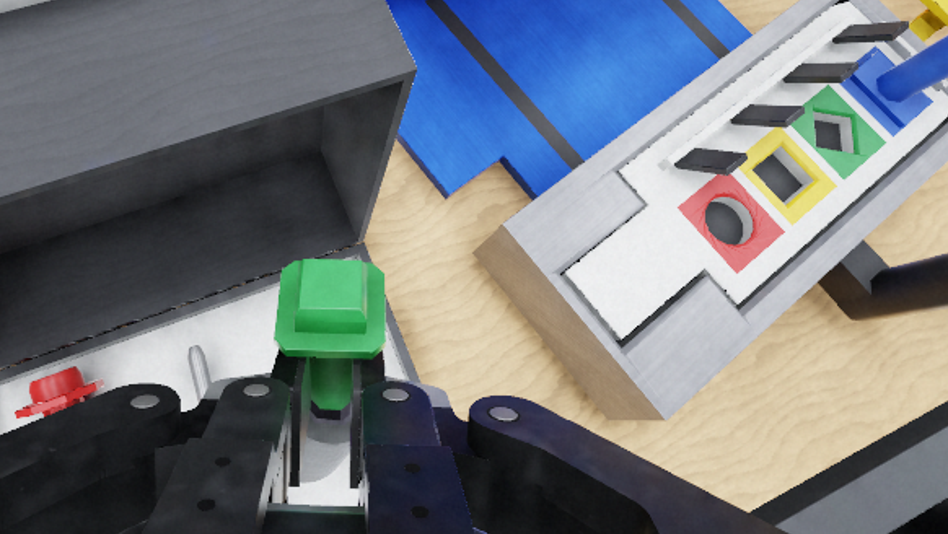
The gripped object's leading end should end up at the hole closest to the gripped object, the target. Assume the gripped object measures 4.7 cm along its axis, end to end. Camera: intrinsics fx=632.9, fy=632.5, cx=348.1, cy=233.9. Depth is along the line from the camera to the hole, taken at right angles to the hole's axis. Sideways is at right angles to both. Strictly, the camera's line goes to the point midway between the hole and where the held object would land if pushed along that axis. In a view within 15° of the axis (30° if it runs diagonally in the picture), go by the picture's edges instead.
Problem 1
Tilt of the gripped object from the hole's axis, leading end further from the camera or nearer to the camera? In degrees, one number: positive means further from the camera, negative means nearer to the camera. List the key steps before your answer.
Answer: Leading end at (332, 386)
30 mm back along its center line: (331, 325)
If it were straight, that would be at (357, 342)
The difference has a component of 3.2 px further from the camera
At about 4.01 px/mm, that's 3.2 / 4.01 = 0.8 mm
Its tail end leans asin(0.8 / 30) = 2° that way, so its leading end points nearer to the camera
Answer: -2

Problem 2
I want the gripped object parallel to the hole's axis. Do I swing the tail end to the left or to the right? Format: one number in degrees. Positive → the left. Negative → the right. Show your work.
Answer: Leading end at (332, 386)
30 mm back along its center line: (331, 325)
If it were straight, that would be at (357, 342)
The difference has a component of 30.6 px to the left
At about 4.44 px/mm, that's 30.6 / 4.44 = 6.9 mm
Its tail end leans asin(6.9 / 30) = 13° that way, so its leading end points to the right
Answer: -13

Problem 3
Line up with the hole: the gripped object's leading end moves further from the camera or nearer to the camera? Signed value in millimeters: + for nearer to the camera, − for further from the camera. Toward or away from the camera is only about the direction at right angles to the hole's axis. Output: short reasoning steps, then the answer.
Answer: Leading end at (332, 386), hole at (331, 389)
Gap along the axis ≈ 2.5 mm
Pushed straight in, it lands at (330, 389)
Its miss has a component of 1.0 px nearer to the camera
Scale that way ≈ 3.57 px/mm
Offset = 1.0 / 3.57 = 0.3 mm
Answer: -0.3

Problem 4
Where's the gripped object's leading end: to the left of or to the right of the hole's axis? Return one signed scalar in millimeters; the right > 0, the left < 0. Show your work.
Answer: Leading end at (332, 386), hole at (331, 389)
Gap along the axis ≈ 2.5 mm
Pushed straight in, it lands at (330, 389)
Its miss has a component of 0.6 px to the left
Scale that way ≈ 3.76 px/mm
Offset = 0.6 / 3.76 = 0.2 mm
Answer: -0.2
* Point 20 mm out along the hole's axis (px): (346, 362)
